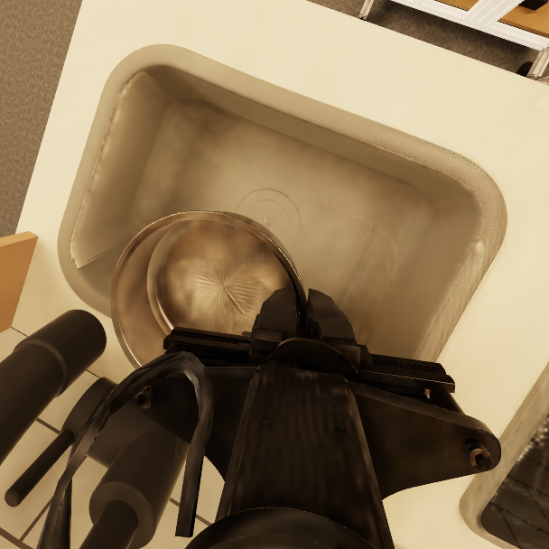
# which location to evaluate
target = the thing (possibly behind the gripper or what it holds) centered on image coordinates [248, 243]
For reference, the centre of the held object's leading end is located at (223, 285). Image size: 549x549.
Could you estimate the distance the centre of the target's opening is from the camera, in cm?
16.5 cm
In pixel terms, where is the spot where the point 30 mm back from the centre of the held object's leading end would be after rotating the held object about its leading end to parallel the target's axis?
(202, 315)
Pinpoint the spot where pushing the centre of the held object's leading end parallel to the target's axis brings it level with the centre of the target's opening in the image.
(228, 279)
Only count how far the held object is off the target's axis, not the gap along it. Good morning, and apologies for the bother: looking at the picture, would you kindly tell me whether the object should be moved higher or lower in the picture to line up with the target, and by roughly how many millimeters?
Higher, by 22.7 mm
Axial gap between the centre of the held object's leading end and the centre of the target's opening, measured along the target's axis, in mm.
8.9 mm
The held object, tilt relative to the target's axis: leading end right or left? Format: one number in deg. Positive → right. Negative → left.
0
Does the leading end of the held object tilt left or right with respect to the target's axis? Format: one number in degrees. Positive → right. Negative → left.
0
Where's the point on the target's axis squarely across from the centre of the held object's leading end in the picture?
(244, 248)
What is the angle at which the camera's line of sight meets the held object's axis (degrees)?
32°
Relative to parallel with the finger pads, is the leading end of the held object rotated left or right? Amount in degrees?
right, 2°
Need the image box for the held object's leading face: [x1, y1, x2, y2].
[155, 212, 297, 355]
